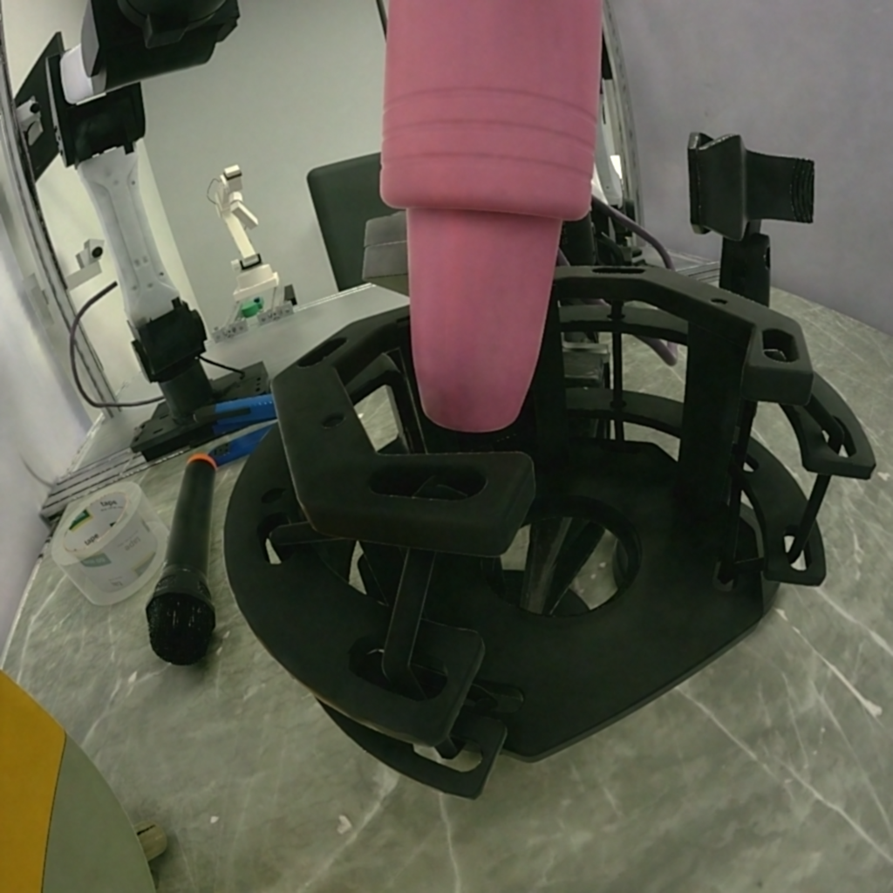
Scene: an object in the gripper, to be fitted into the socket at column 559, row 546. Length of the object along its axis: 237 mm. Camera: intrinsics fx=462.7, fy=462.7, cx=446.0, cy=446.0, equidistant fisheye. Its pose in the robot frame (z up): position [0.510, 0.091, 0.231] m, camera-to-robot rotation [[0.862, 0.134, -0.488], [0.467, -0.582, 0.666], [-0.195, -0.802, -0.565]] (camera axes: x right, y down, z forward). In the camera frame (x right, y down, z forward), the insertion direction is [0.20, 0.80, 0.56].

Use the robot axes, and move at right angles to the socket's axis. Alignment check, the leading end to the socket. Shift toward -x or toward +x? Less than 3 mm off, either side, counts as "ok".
+x
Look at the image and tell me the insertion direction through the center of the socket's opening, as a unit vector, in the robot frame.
[0.00, 0.00, -1.00]
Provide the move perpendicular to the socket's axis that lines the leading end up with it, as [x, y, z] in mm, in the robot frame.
[15.6, -1.5, 0.0]
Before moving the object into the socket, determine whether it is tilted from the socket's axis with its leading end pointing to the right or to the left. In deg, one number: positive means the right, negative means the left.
-14
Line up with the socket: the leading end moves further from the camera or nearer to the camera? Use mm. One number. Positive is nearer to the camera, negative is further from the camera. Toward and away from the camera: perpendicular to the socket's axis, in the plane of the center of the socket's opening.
8.3
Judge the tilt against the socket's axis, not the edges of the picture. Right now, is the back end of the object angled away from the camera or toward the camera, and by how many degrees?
Away from the camera, 8 degrees
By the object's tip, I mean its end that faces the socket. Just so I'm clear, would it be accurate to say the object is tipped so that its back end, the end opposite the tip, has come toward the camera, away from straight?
No
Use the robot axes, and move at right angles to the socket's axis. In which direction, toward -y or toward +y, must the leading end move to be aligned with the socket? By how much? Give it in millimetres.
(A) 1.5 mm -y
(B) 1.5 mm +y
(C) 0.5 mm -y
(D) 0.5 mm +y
A
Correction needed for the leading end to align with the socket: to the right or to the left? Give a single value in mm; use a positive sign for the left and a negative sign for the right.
-13.3
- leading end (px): (470, 414)
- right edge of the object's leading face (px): (518, 417)
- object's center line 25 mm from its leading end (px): (480, 270)
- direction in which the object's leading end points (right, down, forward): [-0.05, 0.88, 0.47]
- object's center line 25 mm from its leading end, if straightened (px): (441, 276)
